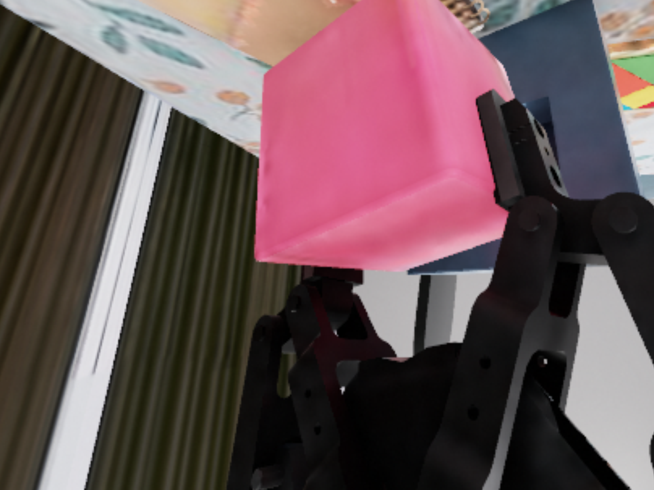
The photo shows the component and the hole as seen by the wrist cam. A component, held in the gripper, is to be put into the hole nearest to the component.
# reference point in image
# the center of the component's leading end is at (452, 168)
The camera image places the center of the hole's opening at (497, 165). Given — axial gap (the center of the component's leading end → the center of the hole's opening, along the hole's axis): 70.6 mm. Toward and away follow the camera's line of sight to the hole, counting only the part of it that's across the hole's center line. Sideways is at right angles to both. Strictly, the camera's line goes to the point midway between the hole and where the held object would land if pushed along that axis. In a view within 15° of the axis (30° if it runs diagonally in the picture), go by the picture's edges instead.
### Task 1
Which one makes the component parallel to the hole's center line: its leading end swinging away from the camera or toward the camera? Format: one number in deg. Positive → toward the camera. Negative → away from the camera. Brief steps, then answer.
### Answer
Leading end at (452, 168)
50 mm back along its center line: (377, 127)
If it were straight, that would be at (378, 133)
The difference has a component of 3.6 px away from the camera
At about 2.12 px/mm, that's 3.6 / 2.12 = 1.7 mm
Its rear end leans asin(1.7 / 50) = 2° that way, so its leading end points toward the camera
=> -2
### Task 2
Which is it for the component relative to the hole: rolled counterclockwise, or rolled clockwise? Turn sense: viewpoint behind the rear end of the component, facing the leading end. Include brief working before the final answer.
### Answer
Across its leading end, its midline runs from (389, 197) to (529, 132)
Matched to the hole, that would run from (388, 182) to (533, 149)
So it's rolled about 12° counterclockwise
=> counterclockwise
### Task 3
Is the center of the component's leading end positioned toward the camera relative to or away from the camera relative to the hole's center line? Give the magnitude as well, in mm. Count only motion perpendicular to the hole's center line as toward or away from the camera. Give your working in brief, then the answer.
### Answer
Leading end at (452, 168), hole at (497, 165)
Gap along the axis ≈ 70.6 mm
Pushed straight in, it lands at (511, 196)
Its miss has a component of 27.4 px toward the camera
Scale that way ≈ 1.54 px/mm
Offset = 27.4 / 1.54 = 17.8 mm
=> toward, 17.8 mm
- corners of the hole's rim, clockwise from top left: (442, 127), (548, 96), (568, 216), (448, 231)
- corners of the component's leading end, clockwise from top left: (380, 135), (503, 65), (561, 218), (400, 272)
